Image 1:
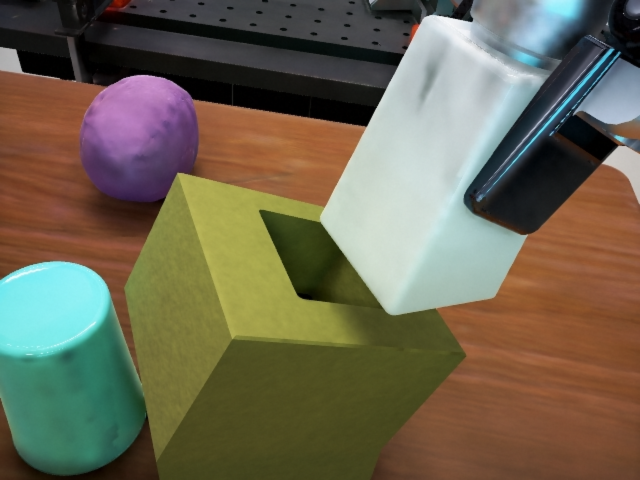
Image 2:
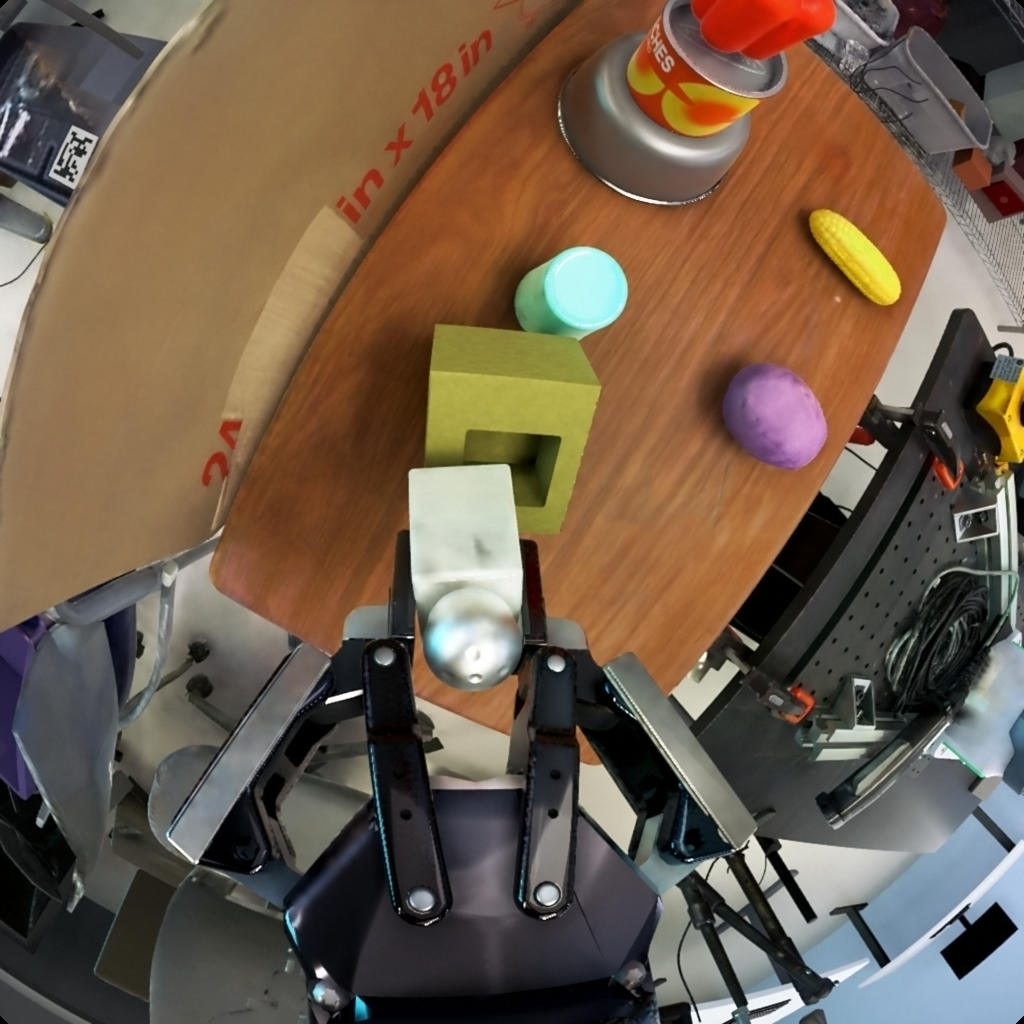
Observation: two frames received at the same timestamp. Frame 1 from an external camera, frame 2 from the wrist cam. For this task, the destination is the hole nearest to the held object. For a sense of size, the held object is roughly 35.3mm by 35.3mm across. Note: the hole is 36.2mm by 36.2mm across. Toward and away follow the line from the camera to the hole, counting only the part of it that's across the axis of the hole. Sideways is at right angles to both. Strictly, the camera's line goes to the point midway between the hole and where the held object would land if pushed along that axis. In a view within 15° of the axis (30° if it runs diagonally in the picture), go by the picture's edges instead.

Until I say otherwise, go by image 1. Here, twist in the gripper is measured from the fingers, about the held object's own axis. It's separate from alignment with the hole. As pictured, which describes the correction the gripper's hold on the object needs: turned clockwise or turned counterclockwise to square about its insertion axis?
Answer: It needs to be turned clockwise.
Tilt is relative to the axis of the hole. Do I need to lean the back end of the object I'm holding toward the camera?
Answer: No.
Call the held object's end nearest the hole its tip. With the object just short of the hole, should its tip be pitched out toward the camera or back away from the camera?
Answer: Out toward the camera
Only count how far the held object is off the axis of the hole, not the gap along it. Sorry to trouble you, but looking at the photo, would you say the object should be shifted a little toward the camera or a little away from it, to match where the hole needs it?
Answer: away
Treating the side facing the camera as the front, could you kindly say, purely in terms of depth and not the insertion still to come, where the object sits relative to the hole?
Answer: In front of it
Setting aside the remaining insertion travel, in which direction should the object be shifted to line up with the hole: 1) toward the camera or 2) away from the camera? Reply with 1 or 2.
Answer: 2
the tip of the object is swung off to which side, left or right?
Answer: right
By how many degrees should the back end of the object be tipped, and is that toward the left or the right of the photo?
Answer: 8°, toward the right.
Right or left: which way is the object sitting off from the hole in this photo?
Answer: right
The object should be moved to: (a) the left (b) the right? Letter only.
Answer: a
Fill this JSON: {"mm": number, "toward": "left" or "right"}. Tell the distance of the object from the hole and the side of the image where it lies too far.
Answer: {"mm": 16.4, "toward": "right"}
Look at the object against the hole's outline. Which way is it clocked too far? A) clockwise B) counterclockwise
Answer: B
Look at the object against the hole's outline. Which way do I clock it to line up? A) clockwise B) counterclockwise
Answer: A
